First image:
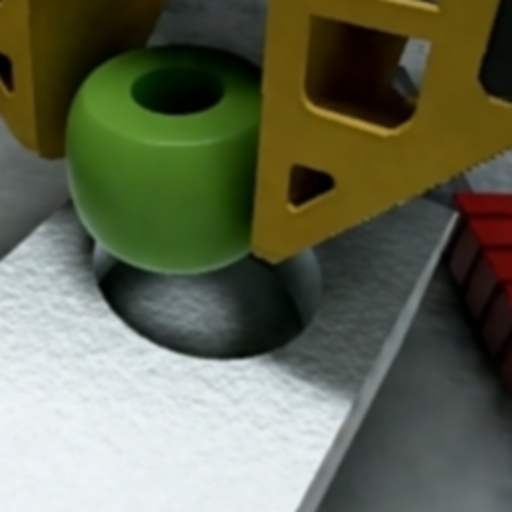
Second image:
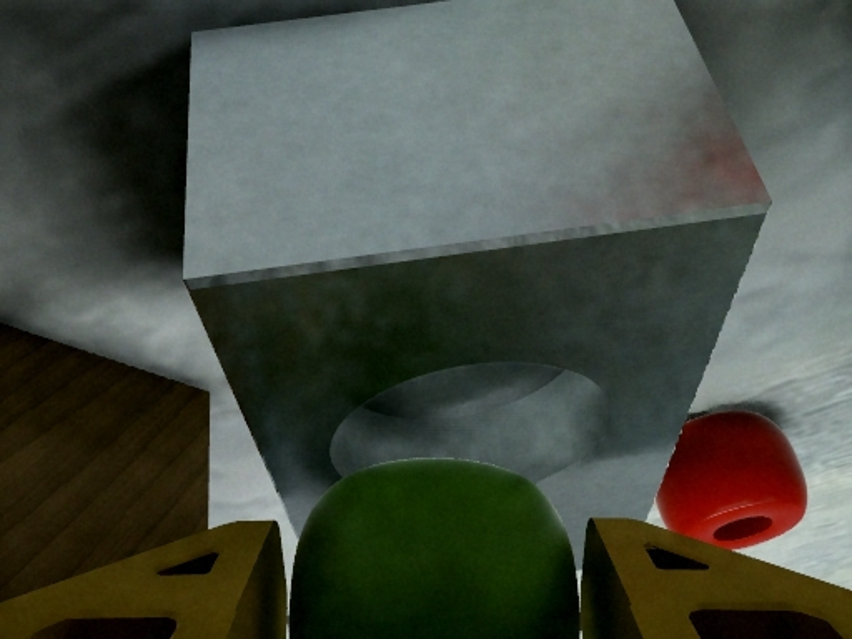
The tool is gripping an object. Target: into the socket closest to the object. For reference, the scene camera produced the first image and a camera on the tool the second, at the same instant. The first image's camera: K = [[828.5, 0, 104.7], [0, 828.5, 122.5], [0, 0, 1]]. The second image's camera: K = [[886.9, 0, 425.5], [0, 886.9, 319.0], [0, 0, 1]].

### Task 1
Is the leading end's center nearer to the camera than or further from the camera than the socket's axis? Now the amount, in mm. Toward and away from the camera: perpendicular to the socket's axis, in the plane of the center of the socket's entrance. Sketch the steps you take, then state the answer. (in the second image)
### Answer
The second image: leading end at (433, 506), socket at (471, 440)
The first image: leading end at (178, 213), socket at (206, 264)
Let g be the gap along the axis, d the offset away from the second image's camera, and s the offset to the right in the second image
s ≈ -5.2 mm
In the second image it looks 6.1 mm out along the axis: 0.89 g + 0.46 d + 0.01 s = 6.1
In the first image it looks 5.9 mm out along the axis: 0.68 g - 0.69 d - 0.24 s = 5.9
Solving: g = 6.9 mm, d = 0.0 mm
So: 0.0 mm

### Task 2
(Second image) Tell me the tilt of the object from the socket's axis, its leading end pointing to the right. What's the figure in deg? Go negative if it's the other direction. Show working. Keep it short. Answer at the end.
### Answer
Leading end at (433, 506)
10 mm back along its center line: (434, 599)
If it were straight, that would be at (447, 598)
The difference has a component of 13.2 px to the left
At about 9.98 px/mm, that's 13.2 / 9.98 = 1.3 mm
Its back end leans asin(1.3 / 10) = 7° that way, so its leading end points to the right
So: 7
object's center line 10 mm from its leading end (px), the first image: (177, 153)
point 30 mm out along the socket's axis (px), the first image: (240, 87)
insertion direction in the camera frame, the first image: [-0.05, 0.78, 0.62]
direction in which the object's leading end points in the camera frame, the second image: [0.00, -0.81, 0.58]
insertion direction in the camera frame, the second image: [-0.13, -0.80, 0.58]
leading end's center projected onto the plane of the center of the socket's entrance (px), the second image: (425, 448)
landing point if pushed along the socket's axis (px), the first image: (173, 248)
